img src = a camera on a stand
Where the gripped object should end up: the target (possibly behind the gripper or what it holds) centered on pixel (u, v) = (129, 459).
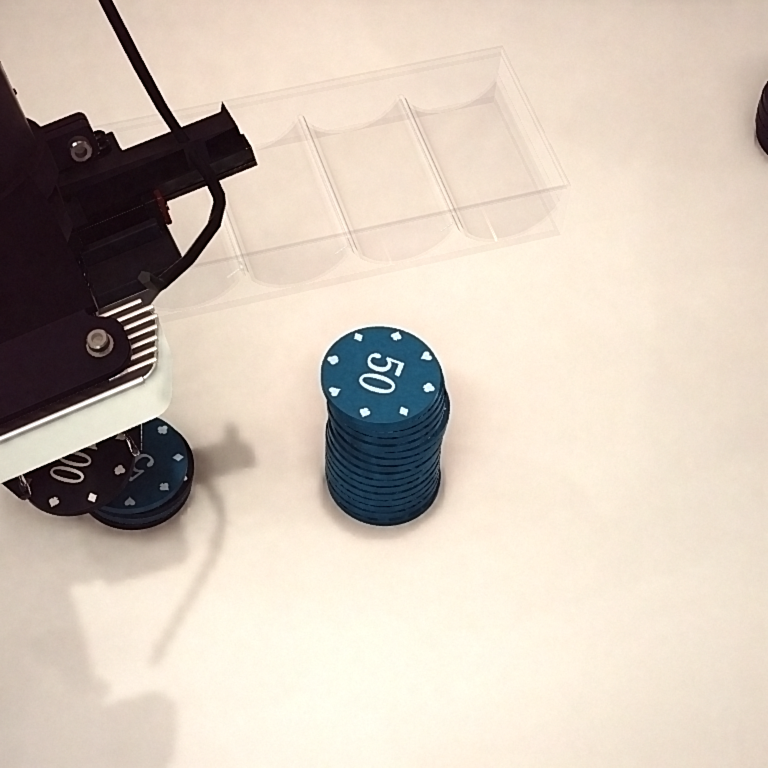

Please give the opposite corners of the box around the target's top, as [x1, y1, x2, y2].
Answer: [70, 411, 187, 509]
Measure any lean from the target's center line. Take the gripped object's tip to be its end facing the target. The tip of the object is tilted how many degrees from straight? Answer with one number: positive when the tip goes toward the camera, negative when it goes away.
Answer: -1.8°
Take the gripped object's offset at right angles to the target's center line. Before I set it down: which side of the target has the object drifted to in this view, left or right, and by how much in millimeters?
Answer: Left, 17.0 millimeters
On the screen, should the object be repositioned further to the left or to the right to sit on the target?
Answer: It should be repositioned further to the right.
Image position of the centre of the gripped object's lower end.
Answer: (76,463)
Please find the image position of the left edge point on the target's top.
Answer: (70,467)
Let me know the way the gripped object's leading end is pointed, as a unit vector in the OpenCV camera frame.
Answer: [0.12, 0.53, 0.84]
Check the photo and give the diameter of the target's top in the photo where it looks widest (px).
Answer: 117 px
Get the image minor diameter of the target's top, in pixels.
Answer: 97 px
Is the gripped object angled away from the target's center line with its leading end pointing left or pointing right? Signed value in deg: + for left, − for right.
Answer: -10.1
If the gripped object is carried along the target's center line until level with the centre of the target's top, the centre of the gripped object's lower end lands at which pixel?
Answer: (80,492)
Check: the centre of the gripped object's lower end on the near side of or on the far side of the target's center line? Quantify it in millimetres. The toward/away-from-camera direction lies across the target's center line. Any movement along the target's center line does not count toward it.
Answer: Near side, 10.1 mm
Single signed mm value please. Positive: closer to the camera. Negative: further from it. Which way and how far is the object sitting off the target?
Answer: 10.1
